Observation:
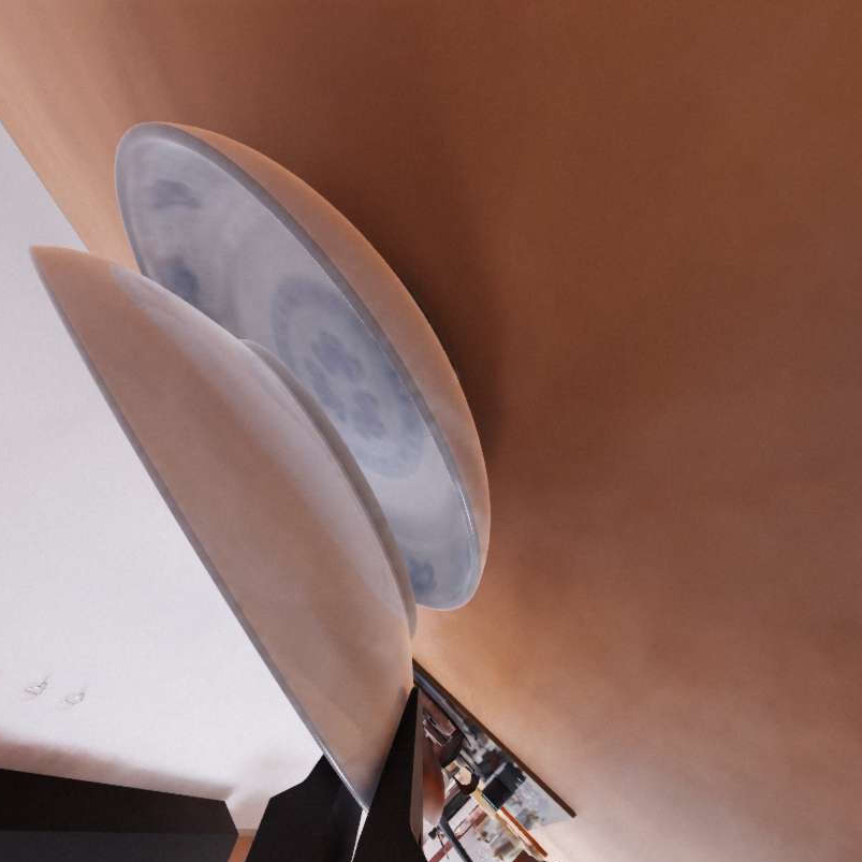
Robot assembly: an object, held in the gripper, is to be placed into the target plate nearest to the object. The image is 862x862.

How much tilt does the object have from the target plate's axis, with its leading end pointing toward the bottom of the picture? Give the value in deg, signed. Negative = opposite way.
10

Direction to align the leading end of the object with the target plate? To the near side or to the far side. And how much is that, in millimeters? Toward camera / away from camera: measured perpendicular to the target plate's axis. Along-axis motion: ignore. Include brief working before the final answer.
Leading end at (314, 504), target plate at (287, 438)
Gap along the axis ≈ 12.9 mm
Pushed straight in, it lands at (338, 484)
Its miss has a component of 11.6 px to the near side
Scale that way ≈ 0.65 px/mm
Offset = 11.6 / 0.65 = 17.8 mm
Answer: 17.8 mm to the far side

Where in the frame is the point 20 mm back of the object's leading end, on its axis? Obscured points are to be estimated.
(272, 529)

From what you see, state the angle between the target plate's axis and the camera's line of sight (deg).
75
